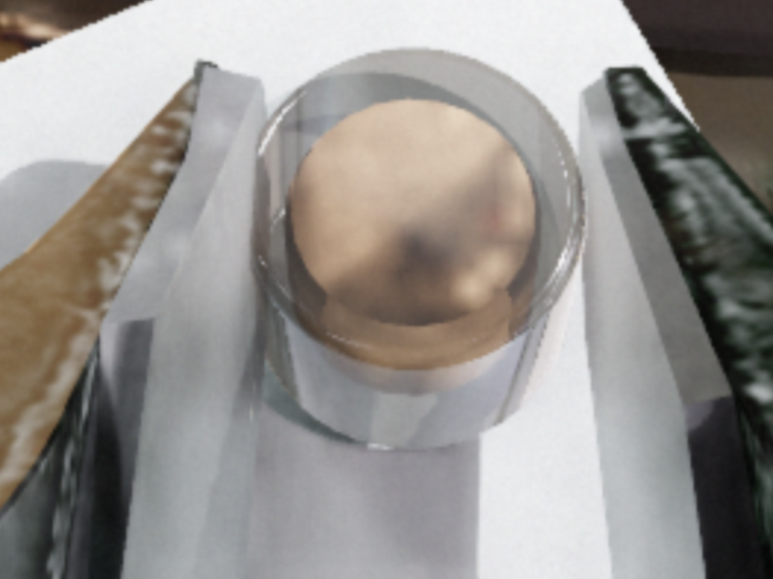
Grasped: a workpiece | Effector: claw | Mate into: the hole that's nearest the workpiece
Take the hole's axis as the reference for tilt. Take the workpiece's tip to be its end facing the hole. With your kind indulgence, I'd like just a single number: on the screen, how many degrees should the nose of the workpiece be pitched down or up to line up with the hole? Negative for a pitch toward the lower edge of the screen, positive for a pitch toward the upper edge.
+8.0°

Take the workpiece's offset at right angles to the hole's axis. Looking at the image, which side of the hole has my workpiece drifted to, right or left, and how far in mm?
Right, 1.7 mm

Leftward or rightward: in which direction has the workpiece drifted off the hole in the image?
Rightward

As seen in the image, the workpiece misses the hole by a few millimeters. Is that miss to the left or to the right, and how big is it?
To the right, 1.7 mm

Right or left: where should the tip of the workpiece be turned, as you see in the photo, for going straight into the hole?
left

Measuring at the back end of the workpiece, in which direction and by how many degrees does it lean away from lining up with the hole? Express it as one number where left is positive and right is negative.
+10.8°

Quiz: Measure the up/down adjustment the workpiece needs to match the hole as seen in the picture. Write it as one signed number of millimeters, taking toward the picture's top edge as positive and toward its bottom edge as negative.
+4.0 mm

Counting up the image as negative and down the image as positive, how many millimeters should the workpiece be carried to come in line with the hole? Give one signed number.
-4.0 mm

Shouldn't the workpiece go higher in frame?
Yes
